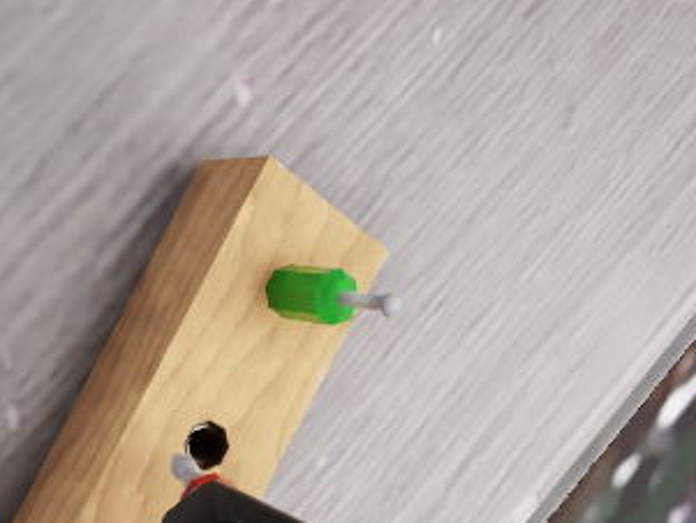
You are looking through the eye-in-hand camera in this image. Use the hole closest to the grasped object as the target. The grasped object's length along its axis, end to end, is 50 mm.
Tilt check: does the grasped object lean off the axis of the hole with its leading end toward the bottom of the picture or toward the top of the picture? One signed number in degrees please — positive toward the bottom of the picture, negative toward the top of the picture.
-14
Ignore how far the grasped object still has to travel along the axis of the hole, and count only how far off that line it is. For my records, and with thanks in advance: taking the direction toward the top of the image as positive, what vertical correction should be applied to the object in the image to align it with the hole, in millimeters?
+4.0 mm
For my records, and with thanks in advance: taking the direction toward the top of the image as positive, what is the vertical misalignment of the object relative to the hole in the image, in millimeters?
-4.0 mm
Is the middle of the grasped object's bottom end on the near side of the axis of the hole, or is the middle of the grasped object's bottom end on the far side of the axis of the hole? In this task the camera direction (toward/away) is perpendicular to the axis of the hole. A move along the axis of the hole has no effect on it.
Near side
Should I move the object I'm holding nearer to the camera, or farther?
I should move it farther.
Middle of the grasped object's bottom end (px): [175, 457]
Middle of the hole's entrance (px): [206, 445]
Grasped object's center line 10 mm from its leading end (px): [193, 481]
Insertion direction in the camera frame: [-0.51, -0.24, 0.83]
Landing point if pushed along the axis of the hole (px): [155, 448]
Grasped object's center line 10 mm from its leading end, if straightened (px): [202, 469]
